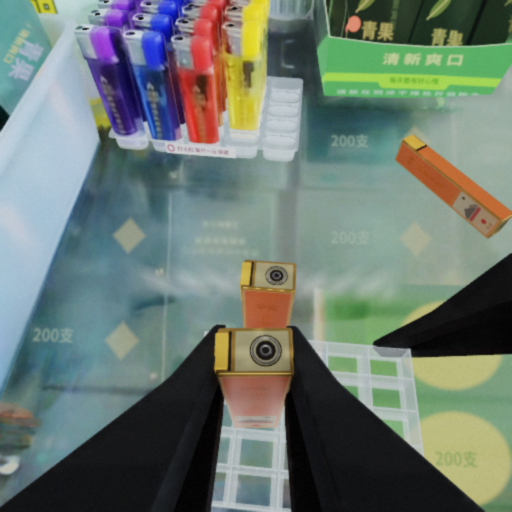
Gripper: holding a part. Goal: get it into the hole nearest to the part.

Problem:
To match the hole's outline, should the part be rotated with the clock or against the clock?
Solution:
with
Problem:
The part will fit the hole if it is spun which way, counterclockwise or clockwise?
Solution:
clockwise
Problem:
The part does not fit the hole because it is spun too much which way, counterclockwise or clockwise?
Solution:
counterclockwise
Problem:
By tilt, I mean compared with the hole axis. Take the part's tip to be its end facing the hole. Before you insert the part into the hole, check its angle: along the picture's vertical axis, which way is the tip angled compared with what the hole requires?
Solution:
Up
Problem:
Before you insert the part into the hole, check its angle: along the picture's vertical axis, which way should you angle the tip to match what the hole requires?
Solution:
Down
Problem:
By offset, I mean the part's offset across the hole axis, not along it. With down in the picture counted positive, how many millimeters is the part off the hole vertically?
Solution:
2.5 mm
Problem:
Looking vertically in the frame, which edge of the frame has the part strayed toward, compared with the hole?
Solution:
The bottom edge
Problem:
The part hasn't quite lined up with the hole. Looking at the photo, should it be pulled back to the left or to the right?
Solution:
It should be pulled back to the right.
